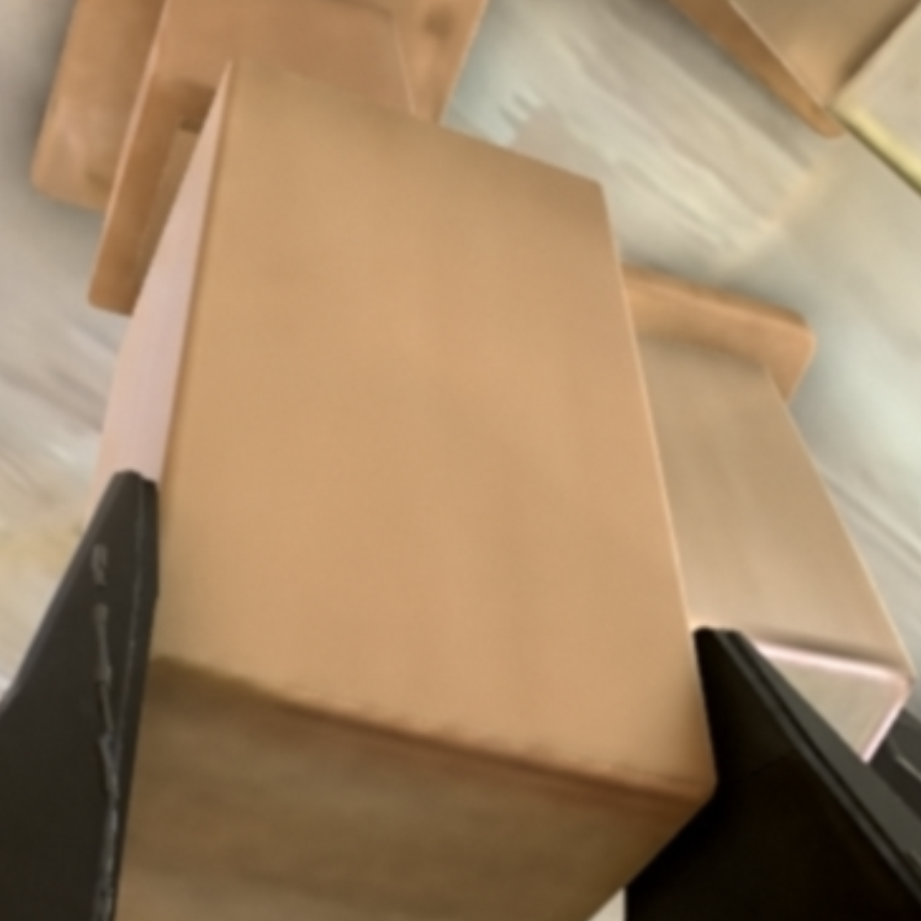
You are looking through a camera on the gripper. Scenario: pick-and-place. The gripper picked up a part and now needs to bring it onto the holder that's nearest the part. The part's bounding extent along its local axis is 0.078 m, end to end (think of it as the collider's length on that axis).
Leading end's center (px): (352, 271)
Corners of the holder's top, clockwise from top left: (152, 67), (428, 147), (340, 377), (82, 308)
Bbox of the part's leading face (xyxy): [116, 50, 608, 456]
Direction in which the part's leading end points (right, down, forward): [0.03, -0.62, 0.79]
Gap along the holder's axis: 6.3 mm
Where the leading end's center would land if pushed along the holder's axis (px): (349, 246)
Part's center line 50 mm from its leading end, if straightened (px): (375, 545)
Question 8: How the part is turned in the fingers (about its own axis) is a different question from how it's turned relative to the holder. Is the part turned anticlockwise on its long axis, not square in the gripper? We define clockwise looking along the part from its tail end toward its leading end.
No
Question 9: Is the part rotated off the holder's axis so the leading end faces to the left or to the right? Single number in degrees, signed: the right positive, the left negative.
3
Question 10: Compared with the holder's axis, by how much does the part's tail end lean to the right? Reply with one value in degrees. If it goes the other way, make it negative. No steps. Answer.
-3
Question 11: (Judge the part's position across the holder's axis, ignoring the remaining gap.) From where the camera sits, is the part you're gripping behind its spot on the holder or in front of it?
Behind
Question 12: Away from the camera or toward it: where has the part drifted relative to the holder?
Away from it
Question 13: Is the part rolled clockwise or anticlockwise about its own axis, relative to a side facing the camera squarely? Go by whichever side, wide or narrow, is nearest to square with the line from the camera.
Clockwise
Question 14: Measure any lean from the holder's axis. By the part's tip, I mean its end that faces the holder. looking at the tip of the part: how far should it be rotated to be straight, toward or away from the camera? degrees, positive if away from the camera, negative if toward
+9°
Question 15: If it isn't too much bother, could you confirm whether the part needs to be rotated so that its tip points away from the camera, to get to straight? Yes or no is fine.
Yes
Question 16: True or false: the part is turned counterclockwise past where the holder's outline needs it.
False
